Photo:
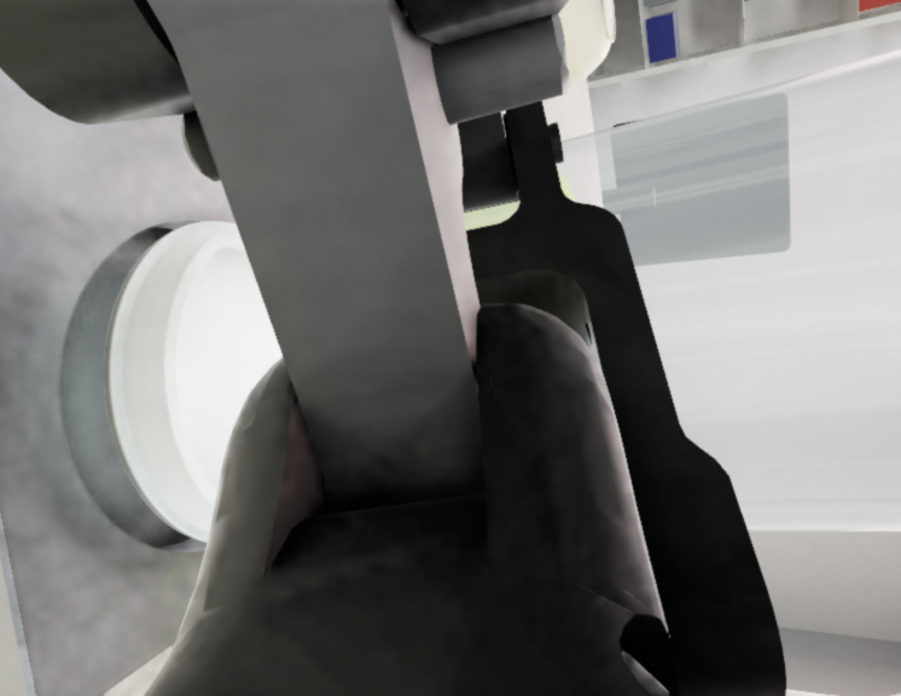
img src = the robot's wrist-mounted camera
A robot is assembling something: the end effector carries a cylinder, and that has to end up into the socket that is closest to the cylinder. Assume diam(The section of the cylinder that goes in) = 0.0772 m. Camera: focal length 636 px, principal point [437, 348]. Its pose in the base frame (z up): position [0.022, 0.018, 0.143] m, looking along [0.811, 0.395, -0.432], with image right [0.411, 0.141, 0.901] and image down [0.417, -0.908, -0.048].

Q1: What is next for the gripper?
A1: Swing the cylinder's tail end 3 deg down in the image and 4 deg towards the camera, pivoting on its leading end. Then slide it straight in.
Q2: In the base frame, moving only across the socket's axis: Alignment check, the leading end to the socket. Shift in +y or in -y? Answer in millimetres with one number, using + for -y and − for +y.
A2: 0.8
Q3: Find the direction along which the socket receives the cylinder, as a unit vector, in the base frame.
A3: [0.00, 0.00, -1.00]
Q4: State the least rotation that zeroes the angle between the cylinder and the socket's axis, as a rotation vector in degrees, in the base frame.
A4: [4, -3, 0]
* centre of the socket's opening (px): [214, 383]
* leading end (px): [236, 380]
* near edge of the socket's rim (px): [58, 388]
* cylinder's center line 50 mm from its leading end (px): [422, 362]
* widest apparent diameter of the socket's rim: 332 px
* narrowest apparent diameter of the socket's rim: 253 px
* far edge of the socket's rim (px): [313, 380]
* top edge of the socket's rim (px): [211, 223]
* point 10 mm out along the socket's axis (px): [245, 382]
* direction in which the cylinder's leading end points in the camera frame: [-0.93, 0.10, 0.36]
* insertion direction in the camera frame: [-0.90, 0.05, 0.43]
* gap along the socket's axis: 6.4 mm
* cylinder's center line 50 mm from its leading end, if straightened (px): [415, 374]
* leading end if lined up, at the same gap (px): [234, 382]
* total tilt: 5 deg
